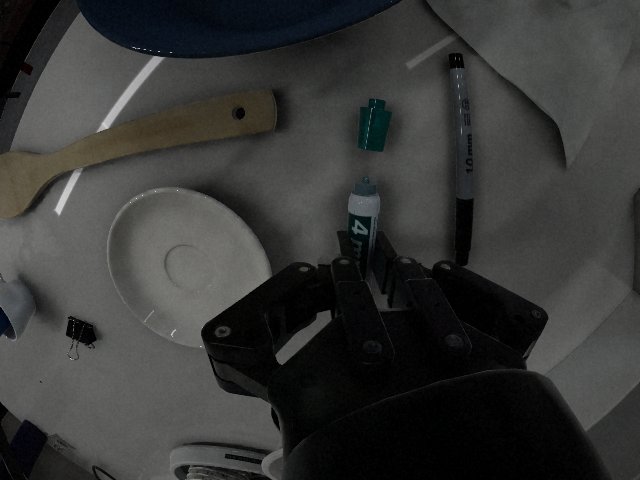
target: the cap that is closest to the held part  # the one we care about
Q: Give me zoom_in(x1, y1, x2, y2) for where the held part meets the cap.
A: zoom_in(280, 100, 430, 250)
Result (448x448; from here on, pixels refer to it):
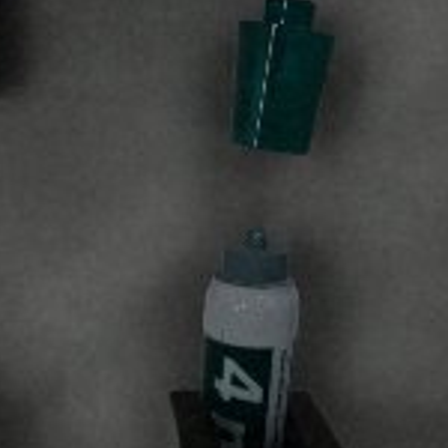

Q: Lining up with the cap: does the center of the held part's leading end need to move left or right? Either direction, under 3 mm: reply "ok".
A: ok

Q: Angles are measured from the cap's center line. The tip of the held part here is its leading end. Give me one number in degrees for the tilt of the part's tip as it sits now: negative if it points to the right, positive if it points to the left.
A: +5°

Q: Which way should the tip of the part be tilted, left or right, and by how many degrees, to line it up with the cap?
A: Right, 5 degrees

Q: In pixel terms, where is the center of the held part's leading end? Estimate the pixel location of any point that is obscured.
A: [257, 227]

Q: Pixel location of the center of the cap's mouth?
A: [269, 147]

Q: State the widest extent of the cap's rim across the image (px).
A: 72

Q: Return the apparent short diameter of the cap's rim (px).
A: 5

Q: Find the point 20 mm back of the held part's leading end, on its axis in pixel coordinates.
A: [250, 332]

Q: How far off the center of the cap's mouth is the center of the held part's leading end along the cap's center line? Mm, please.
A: 14.0 mm

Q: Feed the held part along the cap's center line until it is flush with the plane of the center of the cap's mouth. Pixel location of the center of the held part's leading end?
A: [269, 150]
